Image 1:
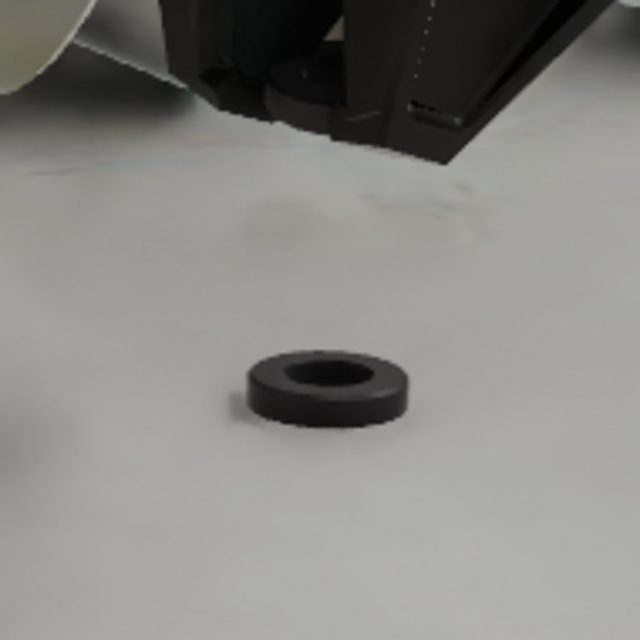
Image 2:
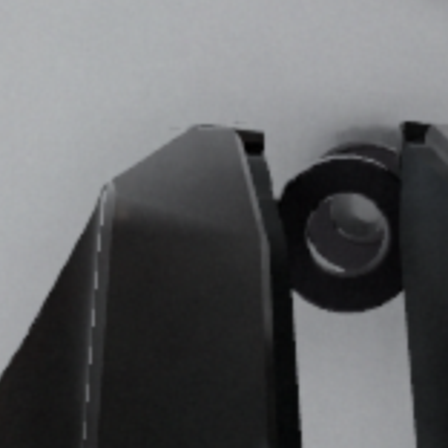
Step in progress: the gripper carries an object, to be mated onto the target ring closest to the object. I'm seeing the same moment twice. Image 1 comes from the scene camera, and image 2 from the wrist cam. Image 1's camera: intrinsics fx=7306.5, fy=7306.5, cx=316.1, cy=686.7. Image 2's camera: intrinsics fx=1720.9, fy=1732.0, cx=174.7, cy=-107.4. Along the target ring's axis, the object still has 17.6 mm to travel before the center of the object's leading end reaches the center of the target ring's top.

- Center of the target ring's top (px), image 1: (328, 372)
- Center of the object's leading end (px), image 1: (348, 105)
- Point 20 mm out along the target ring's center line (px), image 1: (337, 38)
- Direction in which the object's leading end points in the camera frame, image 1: [0.01, 0.88, 0.47]
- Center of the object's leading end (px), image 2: (344, 230)
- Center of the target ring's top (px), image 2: (366, 209)
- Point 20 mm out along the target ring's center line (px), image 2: (426, 293)
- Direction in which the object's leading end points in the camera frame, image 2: [0.01, 0.05, 1.00]
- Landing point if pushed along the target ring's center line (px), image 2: (303, 166)
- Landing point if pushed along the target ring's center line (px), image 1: (339, 402)
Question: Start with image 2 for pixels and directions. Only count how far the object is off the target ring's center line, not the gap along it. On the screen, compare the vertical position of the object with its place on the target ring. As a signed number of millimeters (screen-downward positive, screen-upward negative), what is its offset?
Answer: -3 mm
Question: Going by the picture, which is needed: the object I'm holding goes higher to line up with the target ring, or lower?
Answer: lower
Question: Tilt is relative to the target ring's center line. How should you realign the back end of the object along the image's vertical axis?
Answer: Tilt it down
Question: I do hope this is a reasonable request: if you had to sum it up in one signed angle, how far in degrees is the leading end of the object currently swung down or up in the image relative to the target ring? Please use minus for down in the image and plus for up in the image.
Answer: -7°
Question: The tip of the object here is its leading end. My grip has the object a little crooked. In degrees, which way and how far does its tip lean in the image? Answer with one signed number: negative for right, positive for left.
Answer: -5°
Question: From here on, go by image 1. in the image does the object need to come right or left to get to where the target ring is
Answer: left
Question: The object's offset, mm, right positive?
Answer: 1 mm
